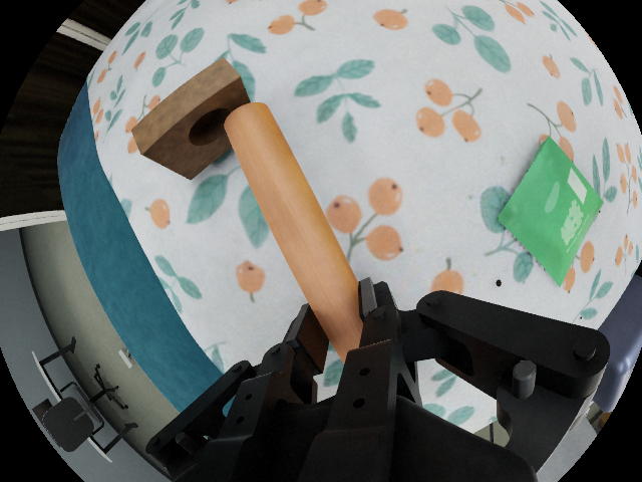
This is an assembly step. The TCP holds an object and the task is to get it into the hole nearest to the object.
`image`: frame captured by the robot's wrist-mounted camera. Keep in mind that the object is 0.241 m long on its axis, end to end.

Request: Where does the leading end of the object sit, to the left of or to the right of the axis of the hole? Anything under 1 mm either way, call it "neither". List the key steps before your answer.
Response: Leading end at [246, 116], hole at [211, 127]
Gap along the axis ≈ 4.8 mm
Pushed straight in, it lands at [241, 111]
Its miss has a component of 34.2 px to the right
Scale that way ≈ 1.85 px/mm
Offset = 34.2 / 1.85 = 18.5 mm
Answer: right

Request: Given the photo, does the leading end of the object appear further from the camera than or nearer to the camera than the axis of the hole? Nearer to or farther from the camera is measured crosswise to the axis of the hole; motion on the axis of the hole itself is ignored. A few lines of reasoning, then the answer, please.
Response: Leading end at [246, 116], hole at [211, 127]
Gap along the axis ≈ 4.8 mm
Pushed straight in, it lands at [241, 111]
Its miss has a component of 5.1 px further from the camera
Scale that way ≈ 1.01 px/mm
Offset = 5.1 / 1.01 = 5.0 mm
Answer: further

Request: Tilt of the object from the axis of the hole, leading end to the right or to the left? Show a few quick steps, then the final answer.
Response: Leading end at [246, 116]
50 mm back along its center line: [283, 194]
If it were straight, that would be at [298, 184]
The difference has a component of 17.3 px to the left
At about 2.03 px/mm, that's 17.3 / 2.03 = 8.5 mm
Its rear end leans asin(8.5 / 50) = 10° that way, so its leading end points to the right
Answer: right

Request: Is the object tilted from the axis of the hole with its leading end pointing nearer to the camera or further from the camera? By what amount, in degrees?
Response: 1° nearer
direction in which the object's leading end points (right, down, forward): [-0.45, -0.89, -0.06]
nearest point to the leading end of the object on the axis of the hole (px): [215, 133]
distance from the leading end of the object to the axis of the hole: 19.2 mm
